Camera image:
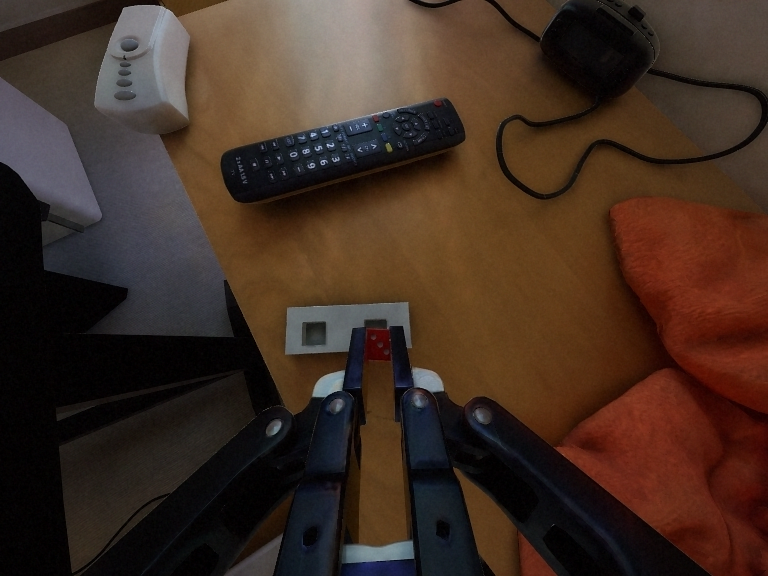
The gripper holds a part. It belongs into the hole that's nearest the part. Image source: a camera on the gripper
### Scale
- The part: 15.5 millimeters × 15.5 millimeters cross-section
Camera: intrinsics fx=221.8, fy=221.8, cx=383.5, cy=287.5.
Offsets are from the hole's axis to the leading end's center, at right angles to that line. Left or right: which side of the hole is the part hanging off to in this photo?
right
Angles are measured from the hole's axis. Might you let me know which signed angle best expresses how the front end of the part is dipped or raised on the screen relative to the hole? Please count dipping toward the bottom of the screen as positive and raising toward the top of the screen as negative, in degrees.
+9°
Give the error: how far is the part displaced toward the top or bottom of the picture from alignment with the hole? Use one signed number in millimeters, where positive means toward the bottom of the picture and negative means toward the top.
+10.5 mm
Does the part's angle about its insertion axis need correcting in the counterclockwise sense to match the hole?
Yes.
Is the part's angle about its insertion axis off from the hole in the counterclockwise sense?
No.
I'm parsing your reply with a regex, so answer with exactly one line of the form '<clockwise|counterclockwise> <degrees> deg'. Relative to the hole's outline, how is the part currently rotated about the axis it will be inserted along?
clockwise 6 deg
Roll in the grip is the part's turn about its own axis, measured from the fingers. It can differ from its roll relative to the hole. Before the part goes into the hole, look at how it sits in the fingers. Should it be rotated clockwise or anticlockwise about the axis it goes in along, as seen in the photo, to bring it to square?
It should be rotated anticlockwise.
